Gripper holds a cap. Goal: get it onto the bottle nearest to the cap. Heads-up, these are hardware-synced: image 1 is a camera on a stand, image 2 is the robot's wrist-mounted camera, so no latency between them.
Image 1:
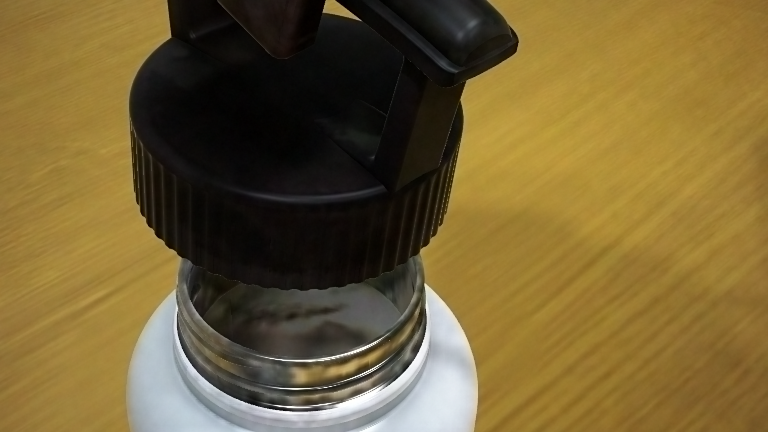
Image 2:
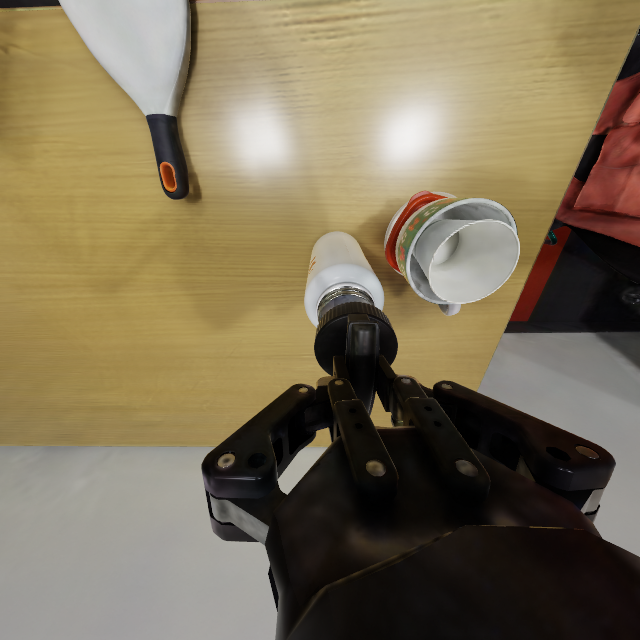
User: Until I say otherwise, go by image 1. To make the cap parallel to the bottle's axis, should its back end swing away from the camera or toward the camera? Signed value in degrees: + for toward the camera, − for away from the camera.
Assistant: -0.5
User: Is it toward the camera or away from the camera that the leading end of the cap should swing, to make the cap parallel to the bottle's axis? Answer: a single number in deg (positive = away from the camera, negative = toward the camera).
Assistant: -0.5
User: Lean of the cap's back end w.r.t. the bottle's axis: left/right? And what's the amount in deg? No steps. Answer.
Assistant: right, 2.9°
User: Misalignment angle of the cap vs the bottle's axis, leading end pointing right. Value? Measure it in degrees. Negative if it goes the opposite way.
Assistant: -2.9
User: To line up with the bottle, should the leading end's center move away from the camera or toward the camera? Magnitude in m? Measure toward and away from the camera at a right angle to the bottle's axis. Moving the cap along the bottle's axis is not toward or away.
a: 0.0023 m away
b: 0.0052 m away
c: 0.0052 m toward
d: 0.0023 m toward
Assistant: a
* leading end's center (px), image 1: (293, 181)
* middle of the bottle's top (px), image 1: (302, 268)
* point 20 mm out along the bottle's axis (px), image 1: (303, 204)
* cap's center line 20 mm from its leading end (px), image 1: (298, 106)
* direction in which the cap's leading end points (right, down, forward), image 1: [-0.10, 0.75, 0.66]
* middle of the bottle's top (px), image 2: (347, 320)
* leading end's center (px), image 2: (353, 335)
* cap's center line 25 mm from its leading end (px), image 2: (355, 352)
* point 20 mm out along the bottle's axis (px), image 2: (349, 331)
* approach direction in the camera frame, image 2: [0.02, -0.50, 0.86]
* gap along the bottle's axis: 0.0286 m
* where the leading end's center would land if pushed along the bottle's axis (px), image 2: (350, 319)
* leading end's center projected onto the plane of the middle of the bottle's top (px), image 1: (293, 275)
